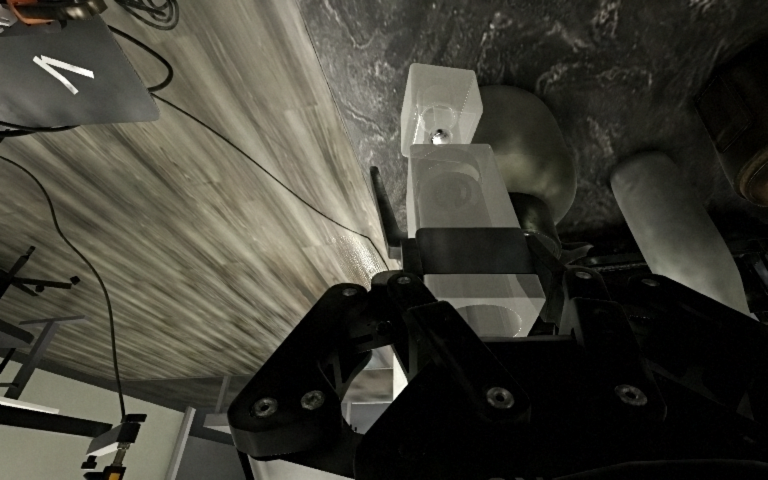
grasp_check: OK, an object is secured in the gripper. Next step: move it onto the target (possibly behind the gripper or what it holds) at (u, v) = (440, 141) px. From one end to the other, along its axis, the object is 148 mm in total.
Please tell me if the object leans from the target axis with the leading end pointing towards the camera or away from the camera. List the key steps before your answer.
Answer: If it were straight, the object would be seen about 45° from end-on
It's seen about 38° from end-on
Its rear end leans 45 - 38 = 7° towards the camera, so its leading end points away from the camera
=> away
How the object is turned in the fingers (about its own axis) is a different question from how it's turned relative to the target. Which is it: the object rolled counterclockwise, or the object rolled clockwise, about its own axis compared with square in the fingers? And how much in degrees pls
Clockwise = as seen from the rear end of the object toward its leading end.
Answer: 3° clockwise
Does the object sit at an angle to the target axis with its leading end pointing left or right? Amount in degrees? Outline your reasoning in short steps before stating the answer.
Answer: Leading end at (445,176)
50 mm back along its center line: (456,235)
If it were straight, that would be at (452,243)
The difference has a component of 4.6 px right
At about 1.93 px/mm, that's 4.6 / 1.93 = 2.4 mm
Its rear end leans asin(2.4 / 50) = 3° that way, so its leading end points left
=> 3° left
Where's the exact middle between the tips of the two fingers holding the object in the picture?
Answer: (465,252)
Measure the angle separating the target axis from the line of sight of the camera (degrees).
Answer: 40
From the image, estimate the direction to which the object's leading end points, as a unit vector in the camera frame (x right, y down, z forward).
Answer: [0.00, -0.73, 0.68]
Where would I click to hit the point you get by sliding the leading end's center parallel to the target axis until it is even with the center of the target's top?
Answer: (441,140)
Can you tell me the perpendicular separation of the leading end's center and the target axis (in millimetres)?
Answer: 0.7
